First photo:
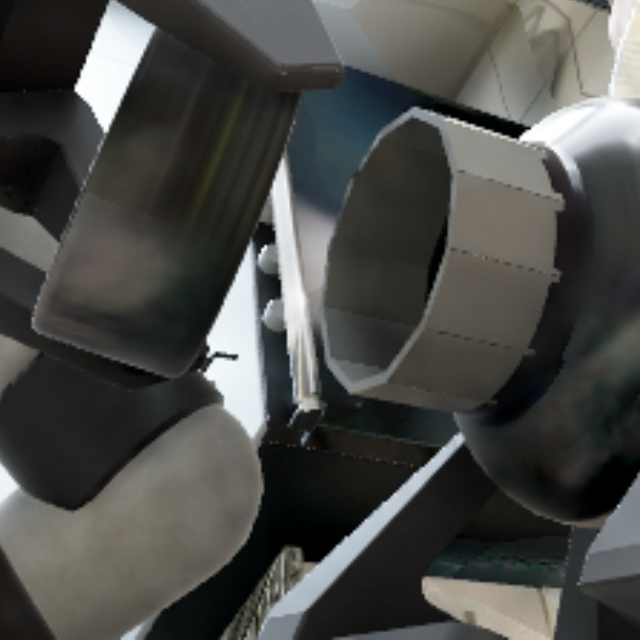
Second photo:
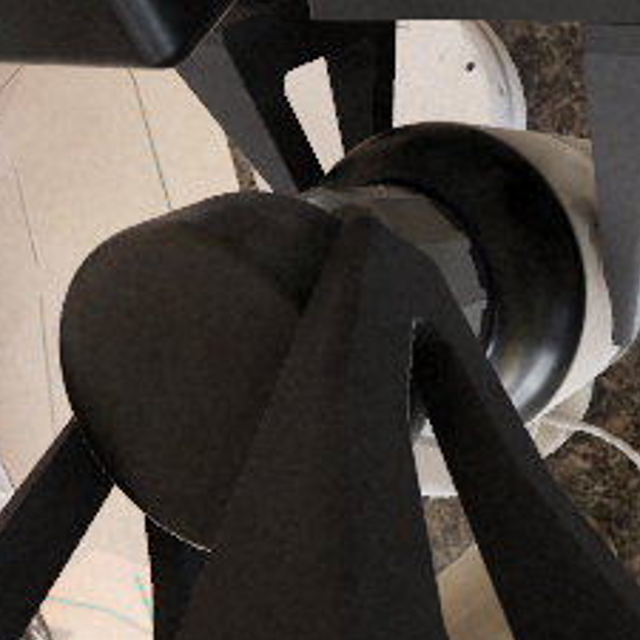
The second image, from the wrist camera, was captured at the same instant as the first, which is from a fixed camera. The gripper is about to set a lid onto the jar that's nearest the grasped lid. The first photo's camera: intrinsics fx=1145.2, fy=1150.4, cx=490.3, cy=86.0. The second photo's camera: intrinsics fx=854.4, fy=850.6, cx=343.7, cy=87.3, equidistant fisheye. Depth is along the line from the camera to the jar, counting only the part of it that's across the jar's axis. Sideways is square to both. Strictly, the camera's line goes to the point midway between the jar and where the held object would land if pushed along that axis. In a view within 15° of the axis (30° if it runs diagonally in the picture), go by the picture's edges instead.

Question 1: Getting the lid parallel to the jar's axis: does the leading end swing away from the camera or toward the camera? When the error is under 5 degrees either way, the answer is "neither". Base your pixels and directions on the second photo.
neither

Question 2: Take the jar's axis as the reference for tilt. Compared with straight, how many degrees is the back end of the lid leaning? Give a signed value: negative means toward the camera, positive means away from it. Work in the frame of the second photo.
-3.1°

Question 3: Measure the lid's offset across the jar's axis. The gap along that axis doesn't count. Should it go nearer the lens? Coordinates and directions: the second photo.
No

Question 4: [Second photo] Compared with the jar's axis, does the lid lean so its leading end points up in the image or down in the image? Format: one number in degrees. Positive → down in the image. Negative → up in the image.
-12.7

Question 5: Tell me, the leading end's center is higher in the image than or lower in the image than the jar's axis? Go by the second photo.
Lower

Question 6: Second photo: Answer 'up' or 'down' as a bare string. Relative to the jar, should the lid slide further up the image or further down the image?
up
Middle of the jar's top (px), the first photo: (381, 246)
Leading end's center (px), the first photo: (243, 216)
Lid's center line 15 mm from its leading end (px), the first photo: (138, 177)
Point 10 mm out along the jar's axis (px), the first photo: (316, 230)
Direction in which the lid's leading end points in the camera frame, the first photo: [0.89, 0.38, 0.24]
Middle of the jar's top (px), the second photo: (325, 312)
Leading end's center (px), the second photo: (278, 349)
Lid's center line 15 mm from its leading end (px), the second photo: (218, 390)
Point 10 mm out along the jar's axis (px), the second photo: (288, 321)
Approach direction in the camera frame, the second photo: [0.55, 0.09, 0.83]
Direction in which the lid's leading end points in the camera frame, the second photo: [0.44, -0.10, 0.89]
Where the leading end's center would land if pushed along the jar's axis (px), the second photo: (351, 329)
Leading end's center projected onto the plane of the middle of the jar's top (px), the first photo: (365, 246)

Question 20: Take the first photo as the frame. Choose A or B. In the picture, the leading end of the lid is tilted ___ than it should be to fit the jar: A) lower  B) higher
A

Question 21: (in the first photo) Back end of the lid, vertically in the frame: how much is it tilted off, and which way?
6.4°, up
